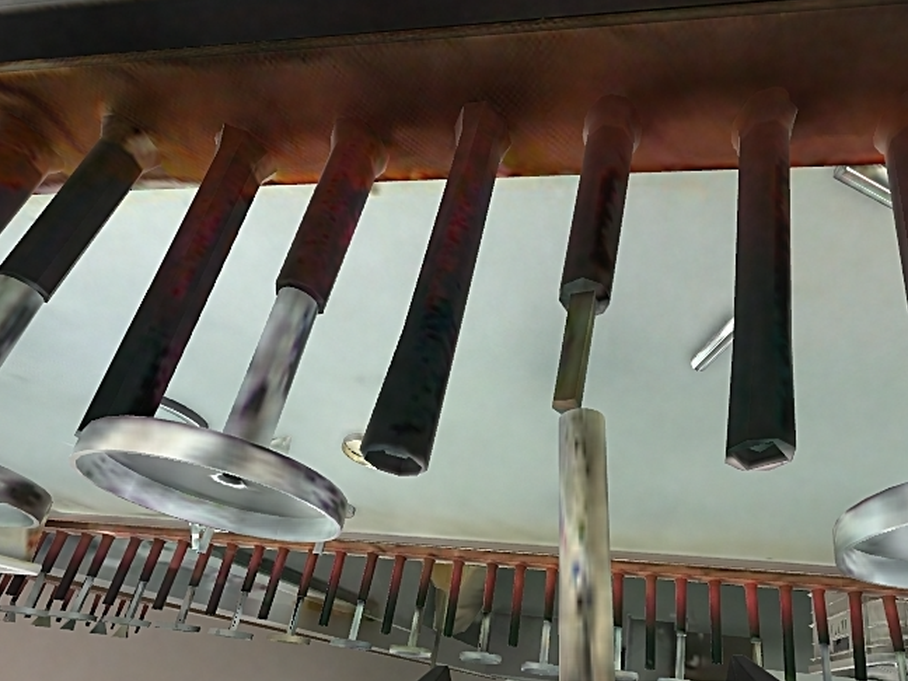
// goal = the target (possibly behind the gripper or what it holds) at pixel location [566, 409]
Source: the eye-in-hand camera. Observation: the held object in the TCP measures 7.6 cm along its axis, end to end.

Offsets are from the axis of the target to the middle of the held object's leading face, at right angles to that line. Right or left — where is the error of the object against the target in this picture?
Right
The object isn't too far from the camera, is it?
No, it isn't.
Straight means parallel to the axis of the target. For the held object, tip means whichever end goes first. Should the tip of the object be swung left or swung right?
It should be swung right.
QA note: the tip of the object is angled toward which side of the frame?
Left
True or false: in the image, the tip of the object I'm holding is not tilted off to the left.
False
